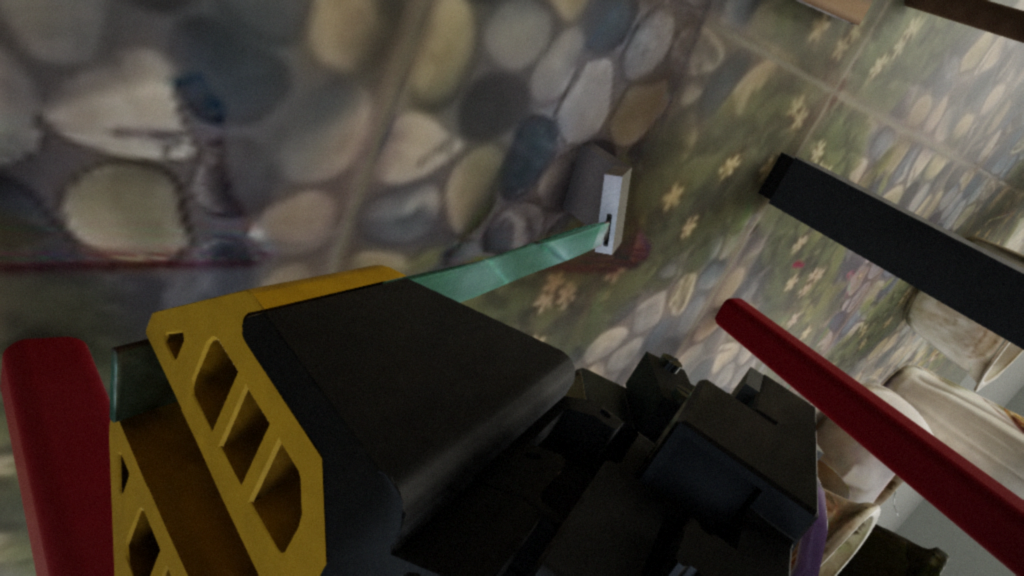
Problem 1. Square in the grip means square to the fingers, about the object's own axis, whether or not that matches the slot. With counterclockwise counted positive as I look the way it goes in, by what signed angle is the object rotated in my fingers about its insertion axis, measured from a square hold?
10°

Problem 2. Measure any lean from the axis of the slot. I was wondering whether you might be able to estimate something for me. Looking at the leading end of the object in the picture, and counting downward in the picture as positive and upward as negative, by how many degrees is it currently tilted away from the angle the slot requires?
+8°

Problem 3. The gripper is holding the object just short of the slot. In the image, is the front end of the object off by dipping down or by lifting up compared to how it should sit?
down

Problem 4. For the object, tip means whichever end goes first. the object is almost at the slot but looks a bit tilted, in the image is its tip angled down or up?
its tip is angled down.

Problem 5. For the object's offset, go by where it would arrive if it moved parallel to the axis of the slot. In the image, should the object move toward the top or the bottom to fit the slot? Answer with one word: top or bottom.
top

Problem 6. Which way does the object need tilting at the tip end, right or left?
Left

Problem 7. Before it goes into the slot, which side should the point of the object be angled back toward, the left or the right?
It should be angled back toward the left.

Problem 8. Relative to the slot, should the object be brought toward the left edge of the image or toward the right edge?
It should be brought toward the right edge.

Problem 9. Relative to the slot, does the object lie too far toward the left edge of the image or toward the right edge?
It lies too far toward the left edge.

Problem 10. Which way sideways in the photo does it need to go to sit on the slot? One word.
right

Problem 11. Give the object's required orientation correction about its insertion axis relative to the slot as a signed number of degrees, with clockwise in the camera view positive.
-12°
